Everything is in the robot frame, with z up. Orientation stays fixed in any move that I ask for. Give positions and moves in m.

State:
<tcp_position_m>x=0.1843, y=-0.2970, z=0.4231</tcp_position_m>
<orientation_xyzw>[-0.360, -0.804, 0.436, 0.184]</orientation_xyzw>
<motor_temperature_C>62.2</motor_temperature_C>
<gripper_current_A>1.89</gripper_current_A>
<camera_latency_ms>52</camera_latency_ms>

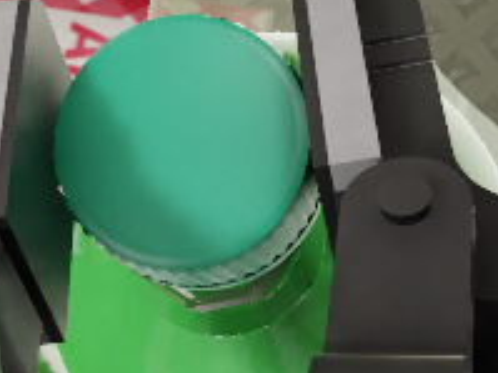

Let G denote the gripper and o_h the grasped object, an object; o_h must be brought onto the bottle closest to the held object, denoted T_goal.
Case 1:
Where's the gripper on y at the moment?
-0.2970
